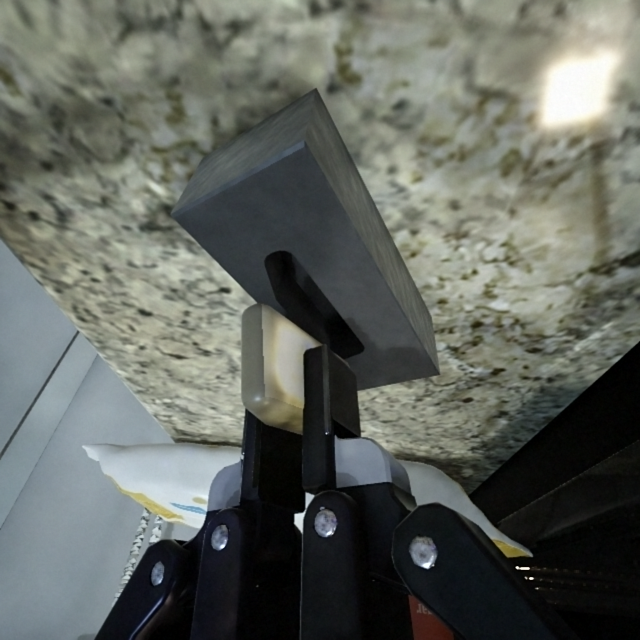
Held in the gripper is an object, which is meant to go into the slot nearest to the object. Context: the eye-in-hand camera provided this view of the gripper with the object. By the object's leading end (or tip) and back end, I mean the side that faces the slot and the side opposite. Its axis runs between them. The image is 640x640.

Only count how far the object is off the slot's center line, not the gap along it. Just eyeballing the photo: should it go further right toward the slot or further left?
It should go further right.
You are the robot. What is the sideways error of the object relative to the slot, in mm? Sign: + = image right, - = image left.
-4.3 mm
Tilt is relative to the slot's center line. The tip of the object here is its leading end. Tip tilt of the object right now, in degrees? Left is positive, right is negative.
+12°
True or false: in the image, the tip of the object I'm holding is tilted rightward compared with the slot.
False
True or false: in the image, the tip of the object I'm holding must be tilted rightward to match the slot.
True
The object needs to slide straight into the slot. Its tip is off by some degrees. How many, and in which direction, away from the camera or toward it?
7 degrees, toward the camera.
